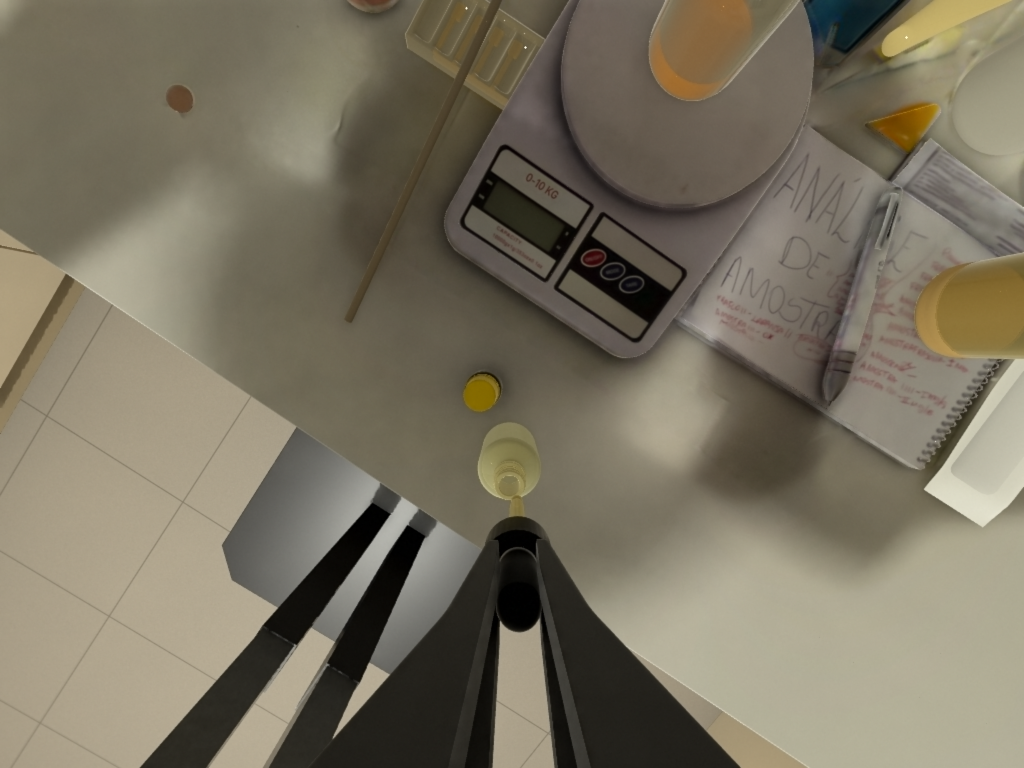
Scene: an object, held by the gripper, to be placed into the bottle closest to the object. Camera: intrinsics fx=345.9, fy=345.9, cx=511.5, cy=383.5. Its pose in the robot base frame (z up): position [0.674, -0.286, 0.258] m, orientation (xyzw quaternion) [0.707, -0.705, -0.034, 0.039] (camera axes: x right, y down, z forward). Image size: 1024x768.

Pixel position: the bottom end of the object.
[516, 499]
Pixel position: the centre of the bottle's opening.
[509, 485]
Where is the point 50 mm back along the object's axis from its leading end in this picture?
[517, 536]
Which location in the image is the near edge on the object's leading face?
[516, 493]
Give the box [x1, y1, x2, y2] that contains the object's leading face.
[511, 493, 521, 504]
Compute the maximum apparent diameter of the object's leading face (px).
11 px
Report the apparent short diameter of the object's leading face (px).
10 px
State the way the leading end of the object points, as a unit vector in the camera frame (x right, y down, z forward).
[0.01, 0.05, 1.00]
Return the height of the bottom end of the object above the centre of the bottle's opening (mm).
7.7 mm
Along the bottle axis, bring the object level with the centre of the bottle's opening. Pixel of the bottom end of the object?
[516, 493]
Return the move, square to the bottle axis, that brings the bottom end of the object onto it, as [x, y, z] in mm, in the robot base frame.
[4.2, 3.8, 0.0]
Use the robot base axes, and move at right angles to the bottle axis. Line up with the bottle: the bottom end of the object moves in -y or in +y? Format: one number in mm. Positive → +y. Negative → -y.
3.8
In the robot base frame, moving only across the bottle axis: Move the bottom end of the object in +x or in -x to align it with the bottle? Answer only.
+x
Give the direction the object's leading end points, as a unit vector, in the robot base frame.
[-0.15, -0.02, -0.99]
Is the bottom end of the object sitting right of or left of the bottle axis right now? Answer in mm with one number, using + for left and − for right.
-3.7
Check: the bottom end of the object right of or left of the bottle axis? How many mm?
Right, 3.7 mm
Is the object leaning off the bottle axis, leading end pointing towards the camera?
No
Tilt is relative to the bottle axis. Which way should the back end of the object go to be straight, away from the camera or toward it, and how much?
Away from the camera, 9 degrees.
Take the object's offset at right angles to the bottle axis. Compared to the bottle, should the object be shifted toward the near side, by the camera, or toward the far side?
Toward the near side, 4.3 mm.
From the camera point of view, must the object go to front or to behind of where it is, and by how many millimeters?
To front, 4.3 mm
